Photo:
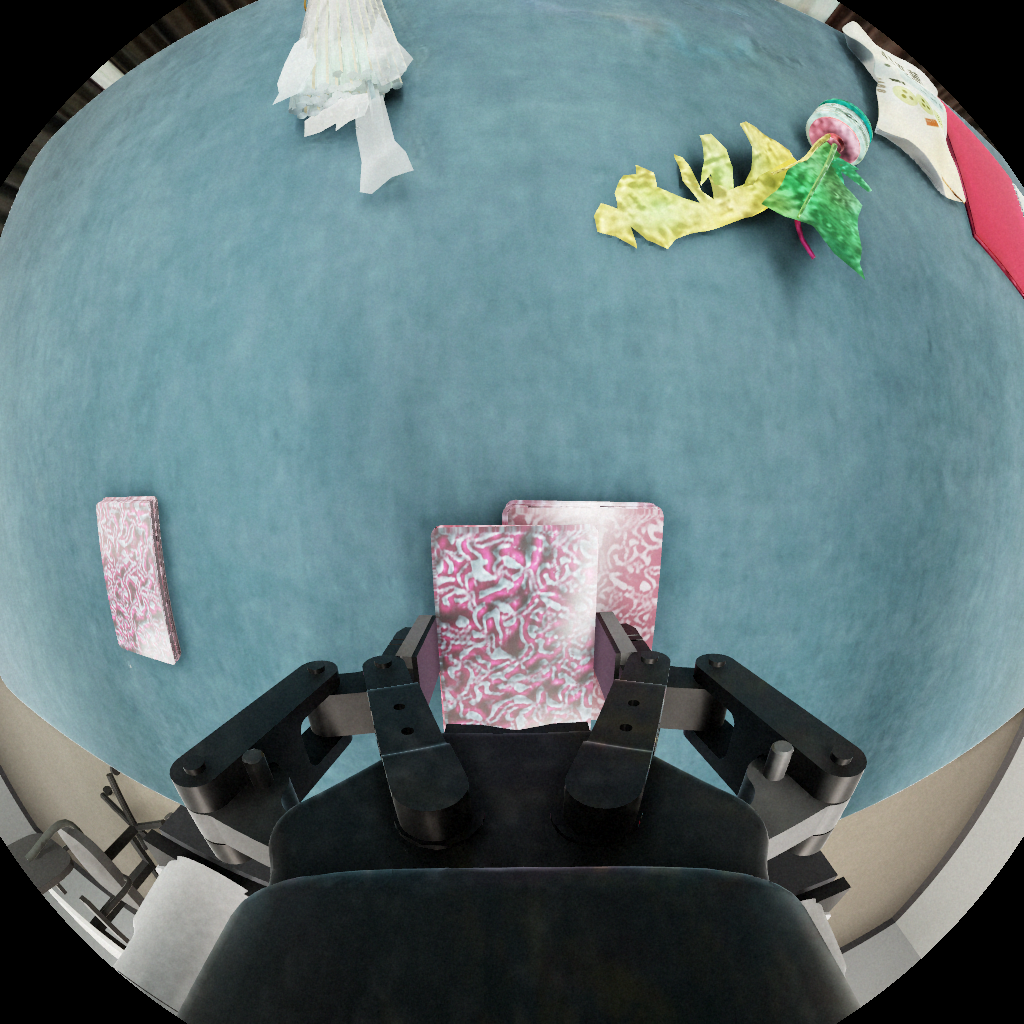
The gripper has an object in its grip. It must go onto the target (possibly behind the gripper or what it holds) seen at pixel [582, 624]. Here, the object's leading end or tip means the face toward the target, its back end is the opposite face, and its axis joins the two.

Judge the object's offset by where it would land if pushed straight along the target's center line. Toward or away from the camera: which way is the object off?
Away from the camera
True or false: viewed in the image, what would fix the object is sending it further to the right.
True
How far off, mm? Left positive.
25.8 mm
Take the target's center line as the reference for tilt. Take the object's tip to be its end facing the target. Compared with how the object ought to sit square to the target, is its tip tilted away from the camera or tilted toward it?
Away from the camera
